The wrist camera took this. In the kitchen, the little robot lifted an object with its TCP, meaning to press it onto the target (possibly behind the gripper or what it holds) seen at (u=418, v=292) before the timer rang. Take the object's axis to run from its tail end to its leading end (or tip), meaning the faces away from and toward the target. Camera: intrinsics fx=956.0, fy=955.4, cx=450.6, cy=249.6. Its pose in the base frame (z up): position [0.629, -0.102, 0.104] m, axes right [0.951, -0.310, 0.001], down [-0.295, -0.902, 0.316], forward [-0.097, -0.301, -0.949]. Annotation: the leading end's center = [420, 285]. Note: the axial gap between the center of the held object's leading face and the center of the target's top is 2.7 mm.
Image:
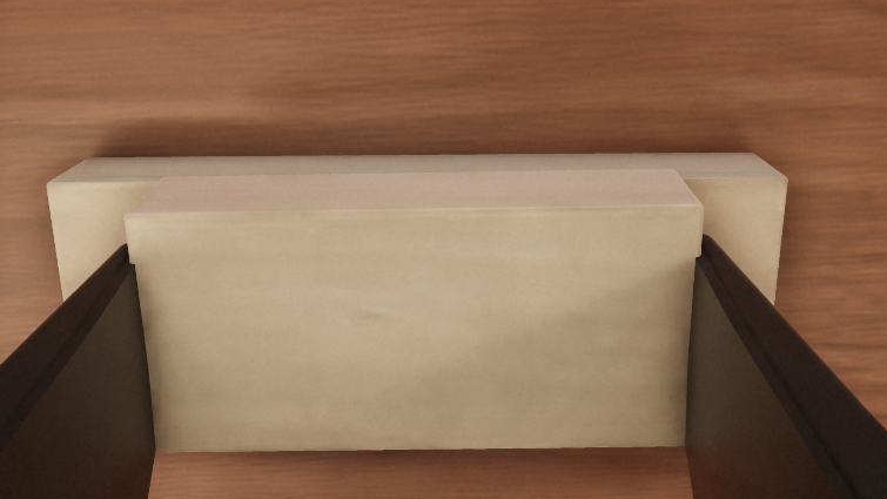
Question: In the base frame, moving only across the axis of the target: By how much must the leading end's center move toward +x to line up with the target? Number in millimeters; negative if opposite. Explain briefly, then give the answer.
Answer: Move to the right ≈ -0.2 mm, along [0.92, -0.39, 0.00]
Move further from the camera ≈ 2.0 mm, along [-0.39, -0.92, 0.00]
x: -0.2 × 0.92 + 2.0 × -0.39 = -1.0 mm
=> -1.0

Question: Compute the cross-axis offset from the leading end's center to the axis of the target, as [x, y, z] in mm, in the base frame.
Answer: [-0.9, -1.8, 0.0]

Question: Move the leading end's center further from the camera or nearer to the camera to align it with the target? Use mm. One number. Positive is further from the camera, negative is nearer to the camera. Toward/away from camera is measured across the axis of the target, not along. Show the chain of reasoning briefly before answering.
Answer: Leading end at [420, 285], target at [418, 292]
Gap along the axis ≈ 2.7 mm
Pushed straight on, it lands at [421, 277]
Its miss has a component of 14.9 px nearer to the camera
Scale that way ≈ 7.53 px/mm
Offset = 14.9 / 7.53 = 2.0 mm
=> 2.0

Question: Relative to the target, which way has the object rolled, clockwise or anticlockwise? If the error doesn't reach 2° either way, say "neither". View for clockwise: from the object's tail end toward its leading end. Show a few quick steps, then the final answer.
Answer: Across its leading end, its midline runs from [174, 288] to [668, 281]
Matched to the target, that would run from [174, 286] to [668, 283]
So it's rolled about 0°
=> neither

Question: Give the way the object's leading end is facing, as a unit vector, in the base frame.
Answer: [0.01, 0.01, -1.00]

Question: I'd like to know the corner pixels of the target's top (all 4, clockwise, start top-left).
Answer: [41, 180], [791, 173], [768, 395], [74, 401]

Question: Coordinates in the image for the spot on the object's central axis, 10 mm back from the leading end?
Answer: [417, 317]

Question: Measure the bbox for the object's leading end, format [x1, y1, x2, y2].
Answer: [160, 167, 675, 393]

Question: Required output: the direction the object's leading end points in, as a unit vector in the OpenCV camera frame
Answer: [0.00, -0.33, 0.95]

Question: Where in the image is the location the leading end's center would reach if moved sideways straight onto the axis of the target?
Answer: [418, 300]
